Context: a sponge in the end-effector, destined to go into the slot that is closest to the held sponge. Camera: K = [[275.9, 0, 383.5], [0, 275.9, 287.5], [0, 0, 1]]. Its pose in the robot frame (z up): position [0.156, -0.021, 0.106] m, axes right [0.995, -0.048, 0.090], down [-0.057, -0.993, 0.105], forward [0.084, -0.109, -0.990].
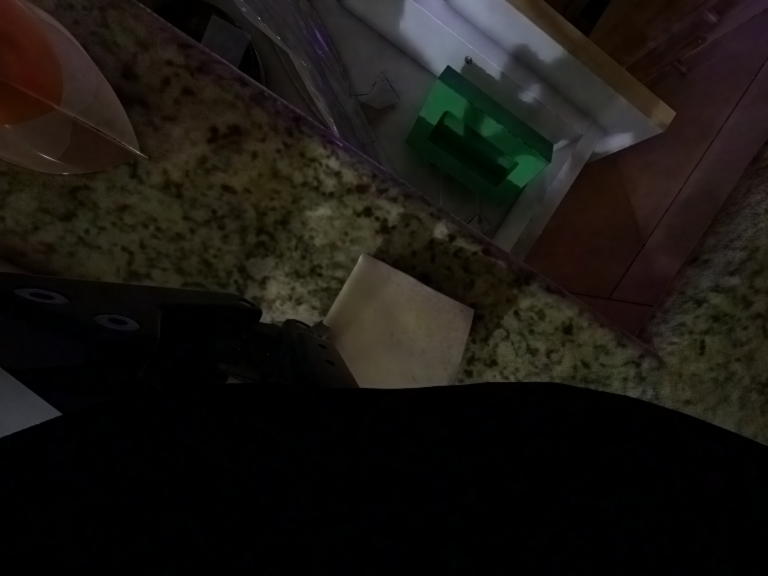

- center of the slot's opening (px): (472, 150)
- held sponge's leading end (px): (412, 289)
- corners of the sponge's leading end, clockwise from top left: (363, 250), (476, 307), (456, 322), (356, 272)
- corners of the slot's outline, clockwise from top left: (445, 108), (521, 163), (496, 187), (426, 139)
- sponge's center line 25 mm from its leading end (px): (398, 324)
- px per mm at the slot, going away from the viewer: 1.2
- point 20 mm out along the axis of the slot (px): (467, 163)
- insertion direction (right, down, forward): [0.39, -0.77, 0.51]
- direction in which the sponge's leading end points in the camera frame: [0.38, -0.76, 0.53]
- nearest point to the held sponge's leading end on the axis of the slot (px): (414, 285)
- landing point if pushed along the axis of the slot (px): (471, 155)
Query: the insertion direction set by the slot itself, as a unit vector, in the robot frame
[0.47, 0.69, -0.55]
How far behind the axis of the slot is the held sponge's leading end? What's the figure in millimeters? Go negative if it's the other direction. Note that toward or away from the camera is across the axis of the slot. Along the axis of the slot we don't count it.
4.1
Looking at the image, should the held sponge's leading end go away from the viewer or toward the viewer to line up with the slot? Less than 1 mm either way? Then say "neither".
toward
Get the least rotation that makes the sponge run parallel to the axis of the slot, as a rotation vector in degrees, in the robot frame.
[1, -1, 0]
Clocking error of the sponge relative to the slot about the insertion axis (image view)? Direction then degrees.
CCW 8 deg
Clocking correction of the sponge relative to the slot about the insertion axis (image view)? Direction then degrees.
CW 8 deg
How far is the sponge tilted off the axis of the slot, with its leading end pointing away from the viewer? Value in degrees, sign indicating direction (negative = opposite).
1
